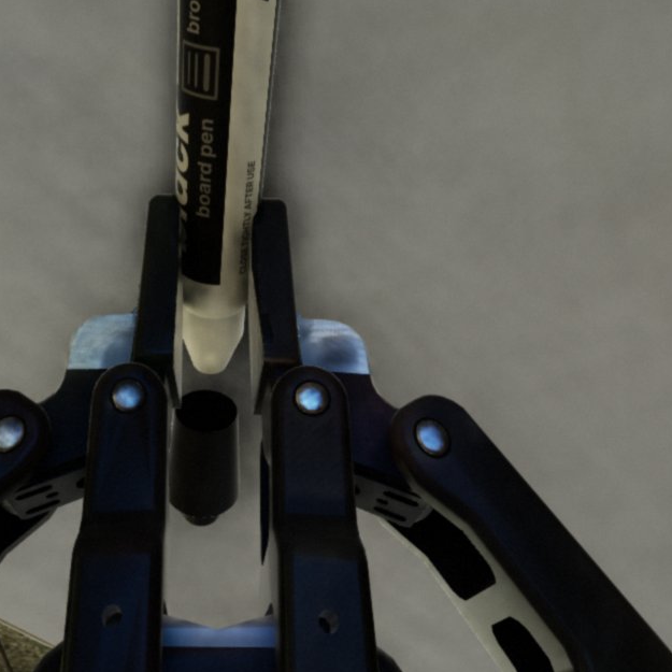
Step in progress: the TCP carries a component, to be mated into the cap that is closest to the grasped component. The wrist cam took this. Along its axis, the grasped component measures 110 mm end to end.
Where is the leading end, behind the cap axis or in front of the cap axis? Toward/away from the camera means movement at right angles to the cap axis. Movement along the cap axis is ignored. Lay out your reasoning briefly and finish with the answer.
Leading end at (210, 361), cap at (206, 411)
Gap along the axis ≈ 10.8 mm
Pushed straight in, it lands at (207, 399)
Its miss has a component of 11.9 px away from the viewer
Scale that way ≈ 2.85 px/mm
Offset = 11.9 / 2.85 = 4.2 mm
=> behind
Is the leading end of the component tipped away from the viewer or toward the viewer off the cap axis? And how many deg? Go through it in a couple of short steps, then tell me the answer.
Leading end at (210, 361)
50 mm back along its center line: (220, 171)
If it were straight, that would be at (221, 159)
The difference has a component of 10.2 px toward the viewer
At about 1.65 px/mm, that's 10.2 / 1.65 = 6.2 mm
Its back end leans asin(6.2 / 50) = 7° that way, so its leading end points away from the viewer
=> away, 7°
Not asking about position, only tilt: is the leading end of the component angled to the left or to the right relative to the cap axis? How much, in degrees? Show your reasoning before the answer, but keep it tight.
Leading end at (210, 361)
50 mm back along its center line: (220, 171)
If it were straight, that would be at (221, 159)
The difference has a component of 0.4 px to the left
At about 4.91 px/mm, that's 0.4 / 4.91 = 0.1 mm
Its back end leans asin(0.1 / 50) = 0° that way
=> 0°
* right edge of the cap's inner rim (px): (237, 413)
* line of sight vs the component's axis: 47°
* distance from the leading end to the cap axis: 4.2 mm
